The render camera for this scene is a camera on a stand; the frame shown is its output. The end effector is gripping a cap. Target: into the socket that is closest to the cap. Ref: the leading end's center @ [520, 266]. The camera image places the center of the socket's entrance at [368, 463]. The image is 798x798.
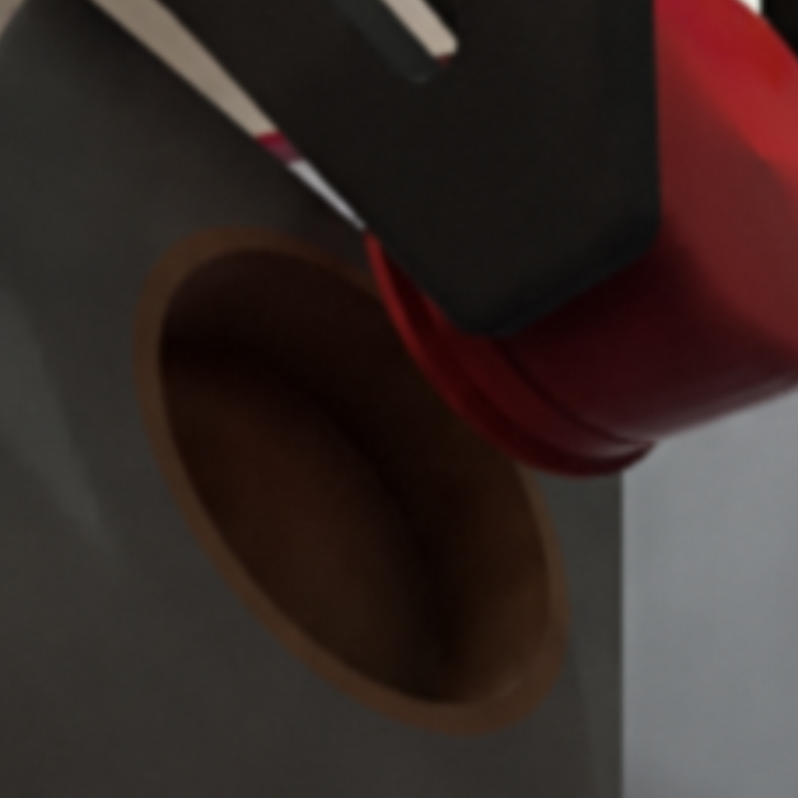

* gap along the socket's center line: 16 mm
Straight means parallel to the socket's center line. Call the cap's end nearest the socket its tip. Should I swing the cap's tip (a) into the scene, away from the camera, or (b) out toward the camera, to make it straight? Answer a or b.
b
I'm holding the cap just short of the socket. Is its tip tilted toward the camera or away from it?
Away from the camera.
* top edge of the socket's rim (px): [209, 257]
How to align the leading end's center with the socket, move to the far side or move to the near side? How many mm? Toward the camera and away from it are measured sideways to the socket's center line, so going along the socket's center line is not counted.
near side, 7 mm
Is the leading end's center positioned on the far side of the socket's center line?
yes
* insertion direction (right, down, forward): [-0.67, 0.55, 0.50]
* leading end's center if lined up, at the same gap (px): [527, 342]
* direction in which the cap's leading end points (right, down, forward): [-0.68, 0.34, 0.65]
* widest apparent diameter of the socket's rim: 528 px
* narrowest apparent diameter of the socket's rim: 286 px
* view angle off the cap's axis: 55 deg
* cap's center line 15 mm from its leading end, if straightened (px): [677, 141]
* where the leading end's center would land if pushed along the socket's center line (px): [369, 386]
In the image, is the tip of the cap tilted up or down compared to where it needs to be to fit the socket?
up
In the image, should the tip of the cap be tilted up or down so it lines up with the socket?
down
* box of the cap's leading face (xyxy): [354, 62, 662, 482]
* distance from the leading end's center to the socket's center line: 8 mm
